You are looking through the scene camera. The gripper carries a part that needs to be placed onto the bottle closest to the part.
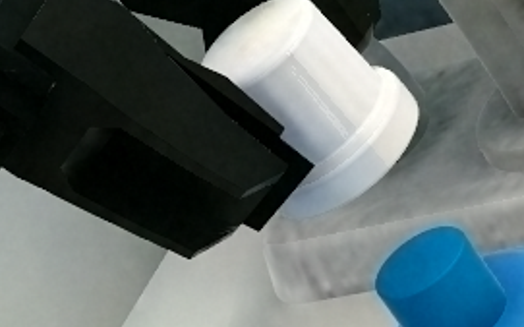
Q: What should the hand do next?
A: Tilt the part's rear end 4.2° right, pivoting on its leading end. Then guide it straight on.

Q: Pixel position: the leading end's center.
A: (347, 156)

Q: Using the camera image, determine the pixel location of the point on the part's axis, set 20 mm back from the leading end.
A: (265, 59)

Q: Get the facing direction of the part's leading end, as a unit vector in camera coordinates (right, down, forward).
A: [0.56, 0.69, 0.46]

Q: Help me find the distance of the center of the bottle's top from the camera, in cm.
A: 54.4 cm

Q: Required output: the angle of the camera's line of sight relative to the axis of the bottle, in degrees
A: 61.7°

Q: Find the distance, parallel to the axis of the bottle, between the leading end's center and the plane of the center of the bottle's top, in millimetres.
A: 20.3 mm

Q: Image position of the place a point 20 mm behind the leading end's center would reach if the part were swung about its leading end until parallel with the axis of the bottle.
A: (274, 52)

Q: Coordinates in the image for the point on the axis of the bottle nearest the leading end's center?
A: (346, 159)

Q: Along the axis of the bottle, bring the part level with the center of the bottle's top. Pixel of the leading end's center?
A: (419, 258)
